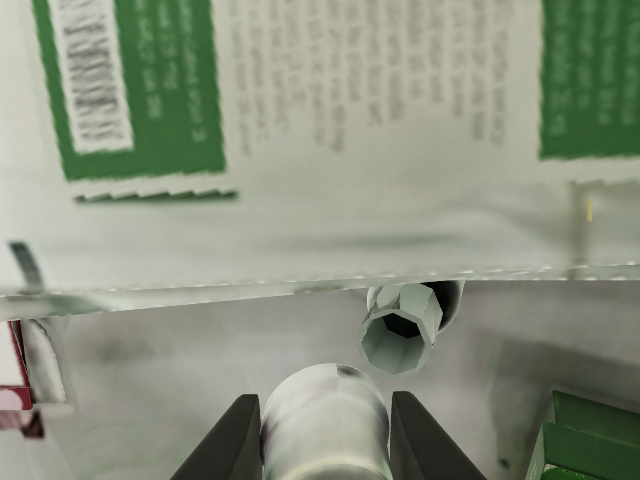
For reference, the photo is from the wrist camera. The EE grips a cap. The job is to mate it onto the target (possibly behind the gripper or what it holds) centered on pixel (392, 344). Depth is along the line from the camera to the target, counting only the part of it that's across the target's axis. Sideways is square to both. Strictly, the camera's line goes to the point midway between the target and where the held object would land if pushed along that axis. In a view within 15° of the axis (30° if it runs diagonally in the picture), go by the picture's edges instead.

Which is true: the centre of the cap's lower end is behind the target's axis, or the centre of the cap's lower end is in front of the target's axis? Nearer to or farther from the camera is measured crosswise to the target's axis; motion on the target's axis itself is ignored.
behind

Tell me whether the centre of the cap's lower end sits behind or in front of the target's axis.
behind

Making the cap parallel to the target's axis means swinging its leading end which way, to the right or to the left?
right

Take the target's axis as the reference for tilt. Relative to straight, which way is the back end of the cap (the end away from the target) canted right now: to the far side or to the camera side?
Camera side

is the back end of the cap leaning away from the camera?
no
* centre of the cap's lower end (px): [322, 417]
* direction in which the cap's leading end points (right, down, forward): [-0.03, -0.22, 0.97]
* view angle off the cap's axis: 27°
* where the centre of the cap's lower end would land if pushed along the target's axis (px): [366, 342]
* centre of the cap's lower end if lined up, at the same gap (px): [355, 422]
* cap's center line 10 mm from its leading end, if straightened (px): [306, 446]
